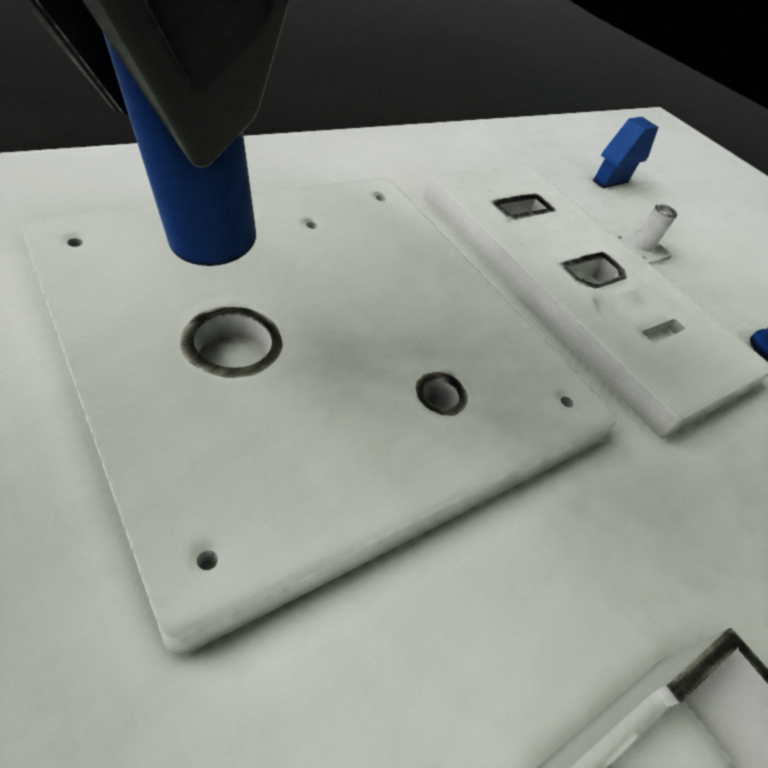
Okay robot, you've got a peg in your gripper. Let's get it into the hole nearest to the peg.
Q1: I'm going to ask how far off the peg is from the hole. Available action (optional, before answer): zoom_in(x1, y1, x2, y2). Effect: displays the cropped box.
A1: zoom_in(70, 100, 380, 410)
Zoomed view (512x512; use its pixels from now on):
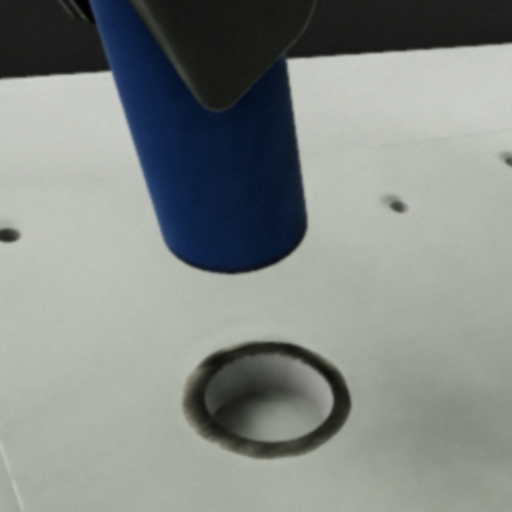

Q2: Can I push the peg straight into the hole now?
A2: Not yet. Swing the peg's top 8° right and 6° farther from the camera, pivoting on its leading end. Shift the peg 3.9 mm right and 2.8 mm farther from the camera. Then push it straight in.

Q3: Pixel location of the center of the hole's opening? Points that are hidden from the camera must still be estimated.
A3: (270, 395)

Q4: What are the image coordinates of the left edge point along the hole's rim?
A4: (203, 394)

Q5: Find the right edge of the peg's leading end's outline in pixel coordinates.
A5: (308, 223)

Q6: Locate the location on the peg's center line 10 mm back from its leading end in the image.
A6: (219, 151)

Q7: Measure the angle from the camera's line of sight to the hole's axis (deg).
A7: 44°

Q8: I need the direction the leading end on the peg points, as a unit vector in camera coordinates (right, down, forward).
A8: [-0.09, 0.55, 0.83]

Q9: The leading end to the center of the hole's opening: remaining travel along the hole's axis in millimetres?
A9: 29.6 mm

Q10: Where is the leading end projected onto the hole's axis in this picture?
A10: (272, 213)

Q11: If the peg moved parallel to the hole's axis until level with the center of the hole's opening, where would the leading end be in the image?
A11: (240, 409)

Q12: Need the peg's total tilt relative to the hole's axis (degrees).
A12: 10°
